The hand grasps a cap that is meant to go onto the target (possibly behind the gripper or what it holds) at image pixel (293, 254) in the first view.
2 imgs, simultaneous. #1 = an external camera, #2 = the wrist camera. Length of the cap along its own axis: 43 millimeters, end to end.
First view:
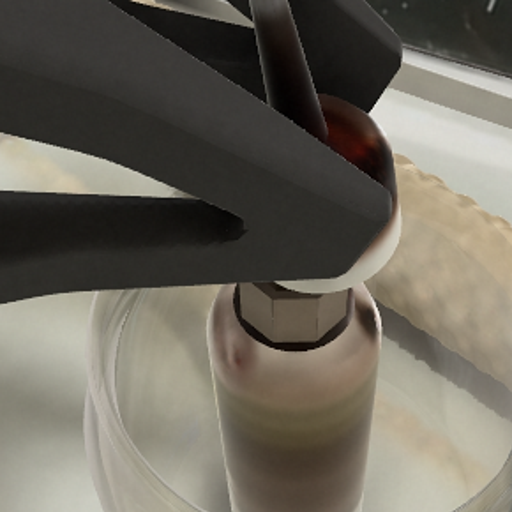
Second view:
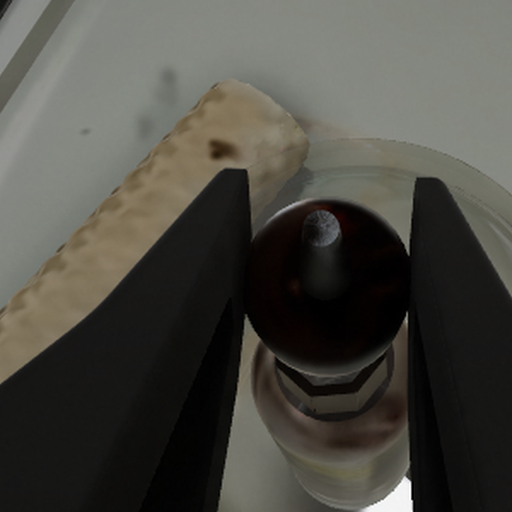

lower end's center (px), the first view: [325, 232]
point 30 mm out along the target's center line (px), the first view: [296, 88]
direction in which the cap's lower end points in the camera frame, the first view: [0.11, 0.44, 0.89]
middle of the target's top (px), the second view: [330, 338]
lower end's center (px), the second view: [328, 296]
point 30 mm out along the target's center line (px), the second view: [312, 257]
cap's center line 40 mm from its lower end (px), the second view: [320, 233]
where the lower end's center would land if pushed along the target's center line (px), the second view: [331, 308]
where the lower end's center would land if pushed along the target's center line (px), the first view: [323, 256]
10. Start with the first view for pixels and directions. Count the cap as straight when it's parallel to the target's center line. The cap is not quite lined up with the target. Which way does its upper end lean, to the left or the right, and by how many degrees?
To the left, 10°
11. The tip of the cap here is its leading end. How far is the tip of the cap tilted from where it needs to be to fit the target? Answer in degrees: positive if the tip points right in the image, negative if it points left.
+10°
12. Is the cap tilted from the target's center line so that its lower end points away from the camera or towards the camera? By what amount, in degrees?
away, 3°
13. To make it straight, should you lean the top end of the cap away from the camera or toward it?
away
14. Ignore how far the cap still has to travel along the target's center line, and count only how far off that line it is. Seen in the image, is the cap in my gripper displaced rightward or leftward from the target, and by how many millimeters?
Rightward, 4.0 mm
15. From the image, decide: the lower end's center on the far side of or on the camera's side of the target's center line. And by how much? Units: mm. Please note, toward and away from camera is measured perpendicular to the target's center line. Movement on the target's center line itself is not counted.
camera's side, 0.1 mm
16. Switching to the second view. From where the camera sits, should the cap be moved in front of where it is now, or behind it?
in front
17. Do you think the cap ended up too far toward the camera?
No
